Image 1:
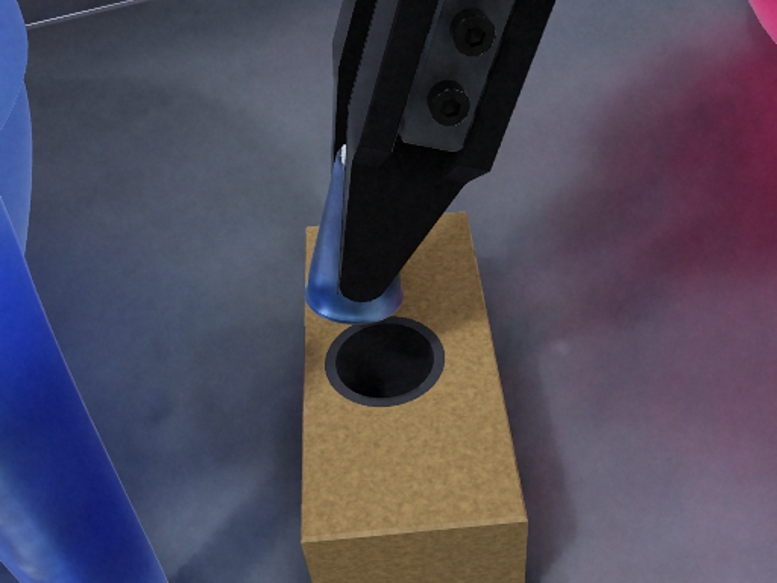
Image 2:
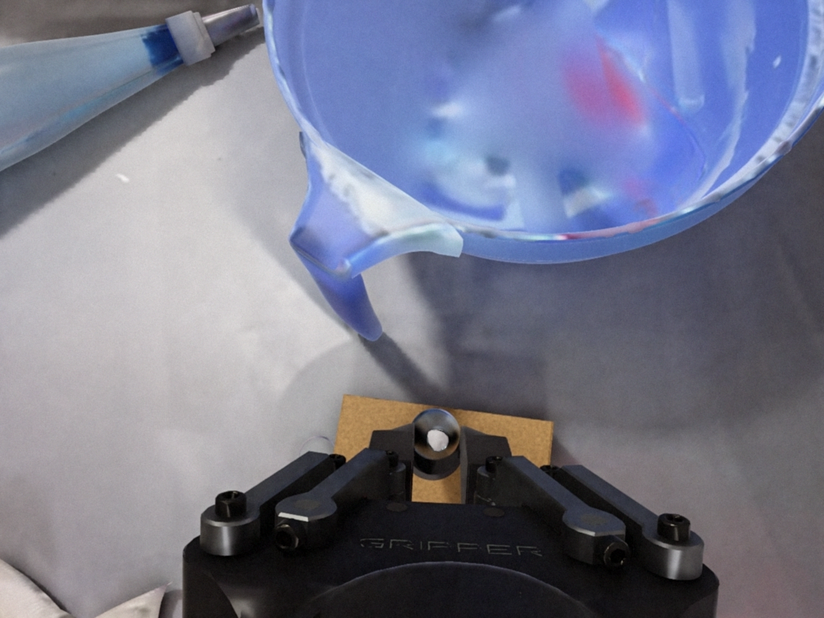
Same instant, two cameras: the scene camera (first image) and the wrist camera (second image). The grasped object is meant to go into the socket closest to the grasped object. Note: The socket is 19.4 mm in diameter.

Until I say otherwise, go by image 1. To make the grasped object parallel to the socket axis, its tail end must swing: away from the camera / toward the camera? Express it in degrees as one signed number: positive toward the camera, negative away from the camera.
+8
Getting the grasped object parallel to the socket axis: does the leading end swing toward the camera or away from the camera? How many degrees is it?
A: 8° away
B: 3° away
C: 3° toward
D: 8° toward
A
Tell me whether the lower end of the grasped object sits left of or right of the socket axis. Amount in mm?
left, 4.1 mm
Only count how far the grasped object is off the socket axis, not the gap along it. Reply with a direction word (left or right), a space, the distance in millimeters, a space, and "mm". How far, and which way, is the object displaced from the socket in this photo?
left 4.1 mm
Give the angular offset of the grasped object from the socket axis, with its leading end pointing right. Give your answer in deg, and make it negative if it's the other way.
-8
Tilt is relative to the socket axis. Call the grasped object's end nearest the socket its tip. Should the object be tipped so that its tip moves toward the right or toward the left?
Its tip should move toward the right.
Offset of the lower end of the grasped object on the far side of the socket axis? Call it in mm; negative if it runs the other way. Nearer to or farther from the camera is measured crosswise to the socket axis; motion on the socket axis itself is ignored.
+1.9
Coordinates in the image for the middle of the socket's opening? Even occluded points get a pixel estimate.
[384, 359]
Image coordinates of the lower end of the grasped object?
[354, 294]
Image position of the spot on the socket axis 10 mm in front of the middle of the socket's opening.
[380, 324]
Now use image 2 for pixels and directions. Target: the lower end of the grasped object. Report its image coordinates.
[434, 433]
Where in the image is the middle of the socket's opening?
[432, 448]
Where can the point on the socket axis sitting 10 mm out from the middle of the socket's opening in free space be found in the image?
[430, 446]
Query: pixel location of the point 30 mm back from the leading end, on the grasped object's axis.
[438, 440]
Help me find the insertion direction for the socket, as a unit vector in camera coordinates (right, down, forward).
[0.12, 0.27, 0.95]
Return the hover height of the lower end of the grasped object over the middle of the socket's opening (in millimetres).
16.8 mm
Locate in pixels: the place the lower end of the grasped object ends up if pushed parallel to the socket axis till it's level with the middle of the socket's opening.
[438, 437]
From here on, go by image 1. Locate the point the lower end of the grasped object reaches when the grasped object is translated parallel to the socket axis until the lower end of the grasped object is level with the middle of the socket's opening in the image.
[363, 355]
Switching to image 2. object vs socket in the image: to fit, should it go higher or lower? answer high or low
low
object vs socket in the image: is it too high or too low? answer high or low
high
